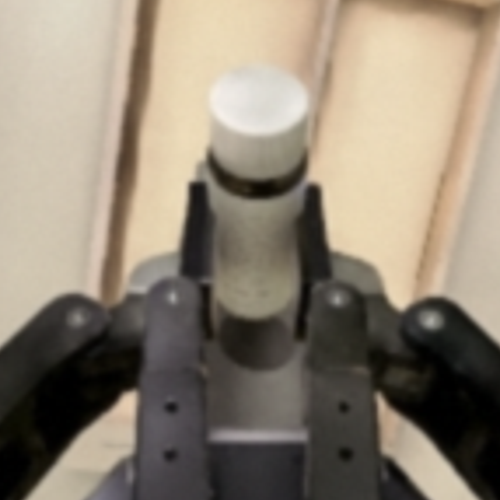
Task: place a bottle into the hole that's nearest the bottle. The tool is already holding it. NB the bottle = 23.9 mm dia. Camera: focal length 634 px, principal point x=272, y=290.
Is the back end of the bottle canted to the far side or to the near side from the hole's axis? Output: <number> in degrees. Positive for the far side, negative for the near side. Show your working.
Leading end at x=253, y=289
50 mm back along its center line: x=256, y=185
If it were straight, that would be at x=297, y=159
The difference has a component of 30.0 px to the near side
At about 2.3 px/mm, that's 30.0 / 2.3 = 13.0 mm
Its back end leans asin(13.0 / 50) = 15° that way, so its leading end points to the far side
Answer: -15

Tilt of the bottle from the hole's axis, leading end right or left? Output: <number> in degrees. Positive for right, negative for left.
8

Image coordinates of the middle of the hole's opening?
x=256, y=338

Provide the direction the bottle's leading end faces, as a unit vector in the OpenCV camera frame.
[-0.04, 0.51, 0.86]

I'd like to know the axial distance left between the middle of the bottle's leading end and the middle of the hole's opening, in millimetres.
21.0 mm

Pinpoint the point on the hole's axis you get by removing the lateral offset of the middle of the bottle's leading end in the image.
x=272, y=297

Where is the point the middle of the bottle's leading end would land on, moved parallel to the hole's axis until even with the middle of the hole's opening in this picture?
x=240, y=331
